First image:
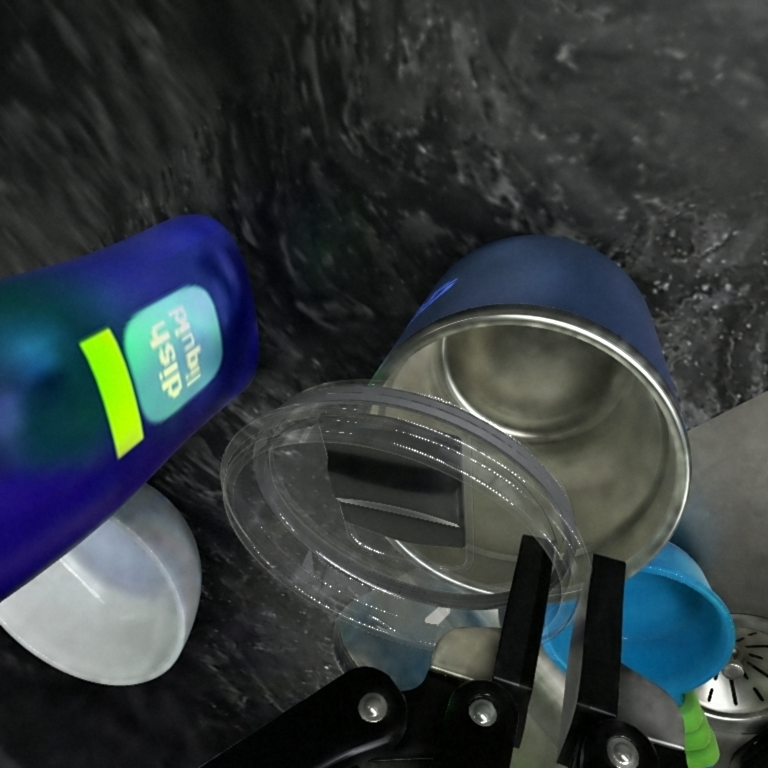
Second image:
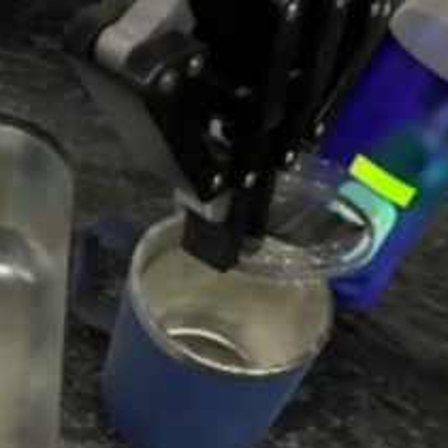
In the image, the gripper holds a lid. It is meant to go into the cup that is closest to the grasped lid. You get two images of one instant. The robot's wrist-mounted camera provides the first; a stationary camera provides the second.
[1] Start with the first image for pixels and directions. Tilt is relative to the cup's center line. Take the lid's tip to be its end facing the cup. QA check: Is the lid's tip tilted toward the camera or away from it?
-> The tip is tilted 20.4° toward the camera.
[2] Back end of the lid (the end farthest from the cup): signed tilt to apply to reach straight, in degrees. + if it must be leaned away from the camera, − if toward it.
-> -20.4°
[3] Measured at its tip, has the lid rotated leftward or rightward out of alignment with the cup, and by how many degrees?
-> Rightward, 1.7°
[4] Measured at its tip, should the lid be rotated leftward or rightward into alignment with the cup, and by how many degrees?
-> Leftward, 1.7°
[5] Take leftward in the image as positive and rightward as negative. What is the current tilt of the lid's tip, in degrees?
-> -1.7°
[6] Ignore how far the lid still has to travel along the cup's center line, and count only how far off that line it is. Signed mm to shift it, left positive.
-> -22.8 mm
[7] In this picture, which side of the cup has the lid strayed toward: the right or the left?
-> It has strayed toward the left.
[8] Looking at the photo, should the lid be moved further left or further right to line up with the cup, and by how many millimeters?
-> Further right, 22.8 mm
